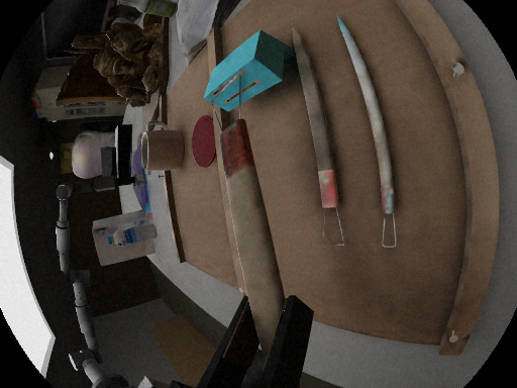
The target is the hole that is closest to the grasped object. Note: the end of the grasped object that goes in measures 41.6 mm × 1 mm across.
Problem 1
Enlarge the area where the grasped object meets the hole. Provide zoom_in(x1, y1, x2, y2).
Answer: zoom_in(90, 0, 350, 260)
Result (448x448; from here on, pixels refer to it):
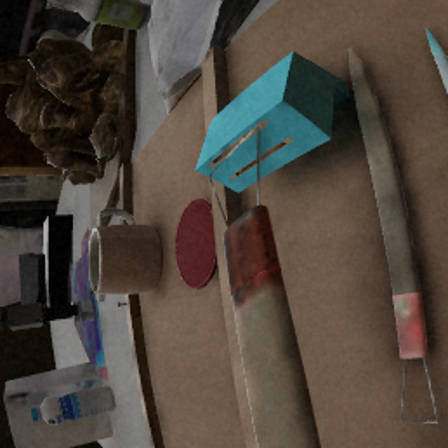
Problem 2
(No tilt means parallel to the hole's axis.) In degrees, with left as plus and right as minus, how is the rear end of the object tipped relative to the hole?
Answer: -16°
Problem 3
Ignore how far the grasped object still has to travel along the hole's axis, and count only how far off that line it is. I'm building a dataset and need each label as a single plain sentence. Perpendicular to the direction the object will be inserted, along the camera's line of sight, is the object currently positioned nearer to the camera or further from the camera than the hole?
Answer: It is positioned nearer to the camera.
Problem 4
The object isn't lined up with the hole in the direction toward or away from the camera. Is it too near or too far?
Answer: Too near
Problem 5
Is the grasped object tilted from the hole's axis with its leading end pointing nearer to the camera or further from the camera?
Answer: further
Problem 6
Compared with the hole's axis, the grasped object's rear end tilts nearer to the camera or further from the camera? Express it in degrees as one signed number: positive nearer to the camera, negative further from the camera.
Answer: 11
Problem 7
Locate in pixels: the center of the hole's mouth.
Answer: (235, 145)
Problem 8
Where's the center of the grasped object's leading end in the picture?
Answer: (232, 150)
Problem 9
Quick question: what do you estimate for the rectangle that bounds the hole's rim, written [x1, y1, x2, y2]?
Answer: [213, 125, 260, 162]
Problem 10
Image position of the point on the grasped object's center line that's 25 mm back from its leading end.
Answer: (237, 184)
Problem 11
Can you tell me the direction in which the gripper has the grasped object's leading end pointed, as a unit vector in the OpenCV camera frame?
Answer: [-0.21, -0.94, 0.27]
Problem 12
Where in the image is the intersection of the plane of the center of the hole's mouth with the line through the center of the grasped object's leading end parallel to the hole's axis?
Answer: (234, 141)
